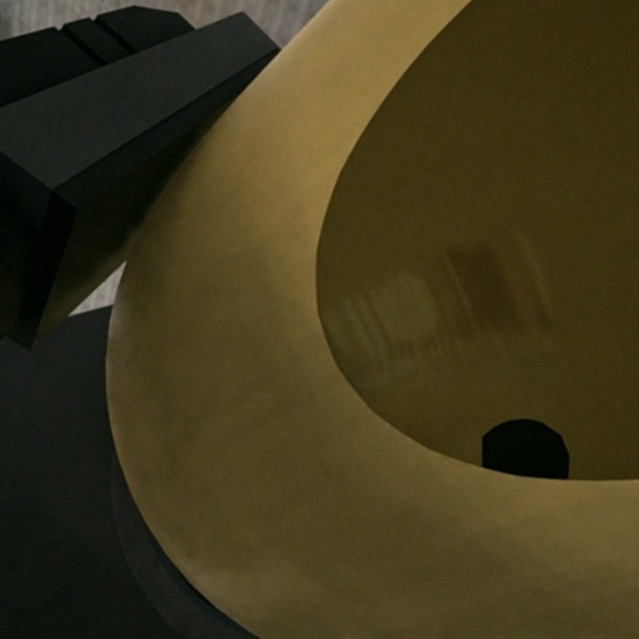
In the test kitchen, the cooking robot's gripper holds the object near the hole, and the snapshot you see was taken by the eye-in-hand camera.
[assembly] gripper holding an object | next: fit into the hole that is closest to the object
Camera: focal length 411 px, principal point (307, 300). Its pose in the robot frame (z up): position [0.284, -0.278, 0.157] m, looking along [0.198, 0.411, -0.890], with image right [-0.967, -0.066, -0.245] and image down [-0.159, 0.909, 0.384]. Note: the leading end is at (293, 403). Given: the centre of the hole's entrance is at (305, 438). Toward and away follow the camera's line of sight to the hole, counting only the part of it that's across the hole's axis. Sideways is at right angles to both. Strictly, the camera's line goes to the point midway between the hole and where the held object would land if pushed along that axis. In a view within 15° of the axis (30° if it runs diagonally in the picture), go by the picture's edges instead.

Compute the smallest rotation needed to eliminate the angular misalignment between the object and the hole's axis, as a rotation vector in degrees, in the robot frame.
[4, 5, 12]
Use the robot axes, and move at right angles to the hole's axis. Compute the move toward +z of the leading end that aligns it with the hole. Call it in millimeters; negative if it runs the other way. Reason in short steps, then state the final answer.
Move to the right ≈ 5.2 mm, along [-0.96, 0.29, 0.05]
Move away from the viewer ≈ -1.6 mm, along [-0.17, -0.42, -0.89]
z: 5.2 × 0.05 + -1.6 × -0.89 = 1.7 mm
Answer: 1.7
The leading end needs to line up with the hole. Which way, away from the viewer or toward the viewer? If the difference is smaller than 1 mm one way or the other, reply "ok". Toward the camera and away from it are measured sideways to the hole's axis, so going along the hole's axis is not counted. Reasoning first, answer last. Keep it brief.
Leading end at (293, 403), hole at (305, 438)
Gap along the axis ≈ 10.2 mm
Pushed straight in, it lands at (286, 420)
Its miss has a component of 7.2 px away from the viewer
Scale that way ≈ 4.57 px/mm
Offset = 7.2 / 4.57 = 1.6 mm
Answer: toward
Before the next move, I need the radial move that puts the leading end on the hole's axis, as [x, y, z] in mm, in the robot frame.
[-4.7, 2.2, 1.7]
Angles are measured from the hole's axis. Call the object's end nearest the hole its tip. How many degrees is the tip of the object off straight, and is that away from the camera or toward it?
2°, away from the camera
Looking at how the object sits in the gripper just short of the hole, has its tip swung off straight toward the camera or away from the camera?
Its tip has swung 2° away from the camera.
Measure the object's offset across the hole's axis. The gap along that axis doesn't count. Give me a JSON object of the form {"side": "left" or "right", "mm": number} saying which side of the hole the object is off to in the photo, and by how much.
{"side": "left", "mm": 5.2}
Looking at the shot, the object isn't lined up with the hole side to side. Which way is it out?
Left
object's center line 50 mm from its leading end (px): (473, 292)
